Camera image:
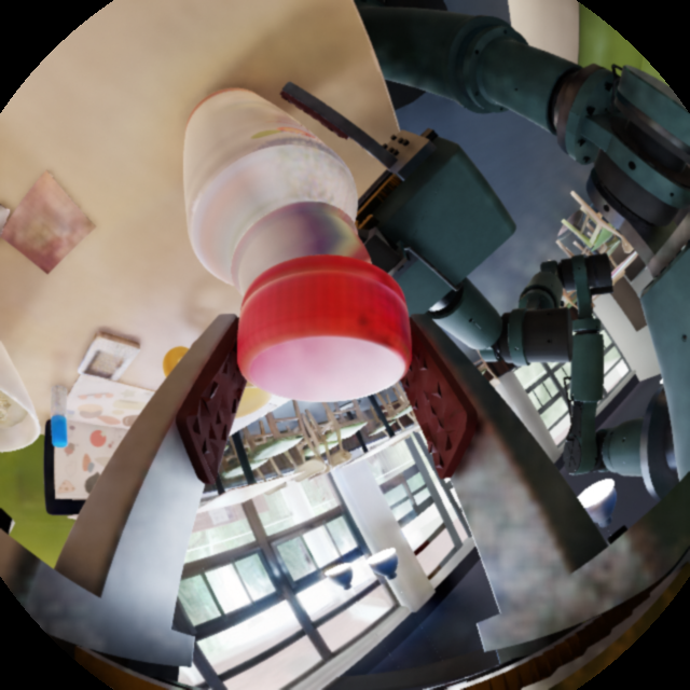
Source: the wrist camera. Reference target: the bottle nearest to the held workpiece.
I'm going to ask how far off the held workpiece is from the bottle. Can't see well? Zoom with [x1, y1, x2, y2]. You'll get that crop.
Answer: [150, 150, 430, 430]
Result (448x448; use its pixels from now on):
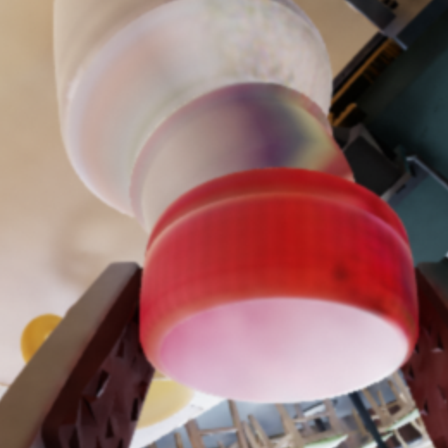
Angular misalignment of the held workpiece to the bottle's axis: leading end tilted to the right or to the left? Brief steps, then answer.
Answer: Leading end at x=278, y=262
10 mm back along its center line: x=278, y=317
If it were straight, that would be at x=304, y=313
The difference has a component of 24.6 px to the left
At about 6.78 px/mm, that's 24.6 / 6.78 = 3.6 mm
Its rear end leans asin(3.6 / 10) = 21° that way, so its leading end points to the right
Final answer: right
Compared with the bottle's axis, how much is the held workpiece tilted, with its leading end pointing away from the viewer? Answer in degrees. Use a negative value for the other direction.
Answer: 7
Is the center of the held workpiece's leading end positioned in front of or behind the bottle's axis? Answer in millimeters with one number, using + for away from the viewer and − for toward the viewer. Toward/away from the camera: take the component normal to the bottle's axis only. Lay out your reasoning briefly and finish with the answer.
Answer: Leading end at x=278, y=262, bottle at x=261, y=224
Gap along the axis ≈ 8.4 mm
Pushed straight on, it lands at x=258, y=225
Its miss has a component of 0.9 px toward the viewer
Scale that way ≈ 3.6 px/mm
Offset = 0.9 / 3.6 = 0.2 mm
Final answer: -0.2
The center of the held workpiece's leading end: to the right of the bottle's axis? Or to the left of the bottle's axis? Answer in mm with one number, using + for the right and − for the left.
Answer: -0.4
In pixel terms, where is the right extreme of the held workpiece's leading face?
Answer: x=407, y=239
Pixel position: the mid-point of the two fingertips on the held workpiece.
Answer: x=277, y=310
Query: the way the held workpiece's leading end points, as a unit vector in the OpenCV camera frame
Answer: [-0.05, -0.87, 0.50]
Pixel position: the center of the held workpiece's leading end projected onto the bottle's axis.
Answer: x=280, y=262
